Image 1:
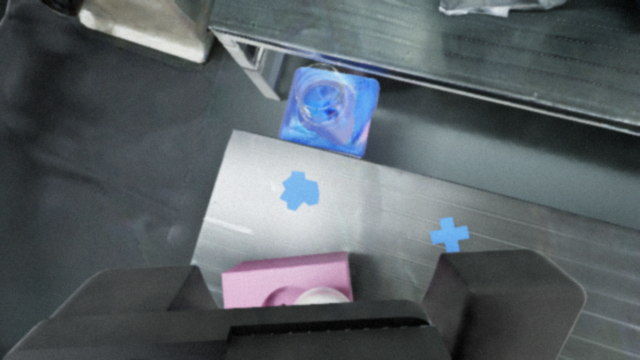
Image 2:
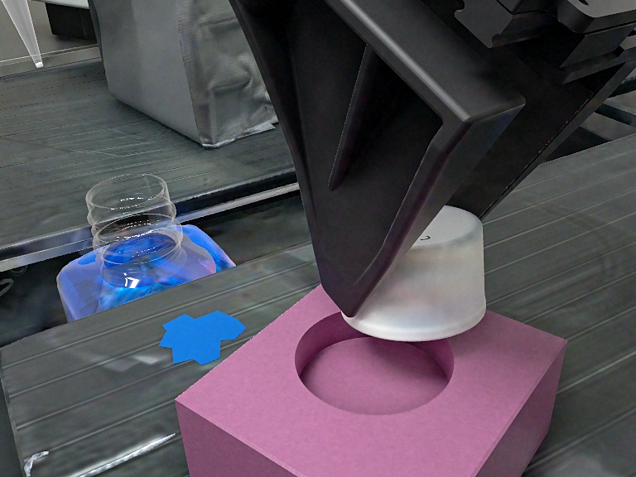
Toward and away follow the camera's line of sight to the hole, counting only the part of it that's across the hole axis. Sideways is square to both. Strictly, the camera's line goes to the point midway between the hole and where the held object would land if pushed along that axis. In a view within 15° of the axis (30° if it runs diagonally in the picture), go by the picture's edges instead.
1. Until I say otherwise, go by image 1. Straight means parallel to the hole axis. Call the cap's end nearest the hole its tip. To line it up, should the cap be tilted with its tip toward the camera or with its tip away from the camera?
Tilt it 12° with its tip toward the camera.
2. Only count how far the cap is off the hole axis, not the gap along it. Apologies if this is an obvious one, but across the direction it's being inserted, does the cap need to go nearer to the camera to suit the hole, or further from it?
further
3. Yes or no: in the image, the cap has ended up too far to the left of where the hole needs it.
No
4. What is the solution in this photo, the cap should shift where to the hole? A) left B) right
A
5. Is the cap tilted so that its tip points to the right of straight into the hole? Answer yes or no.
no
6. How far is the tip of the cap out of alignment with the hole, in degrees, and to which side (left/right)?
3 degrees, left
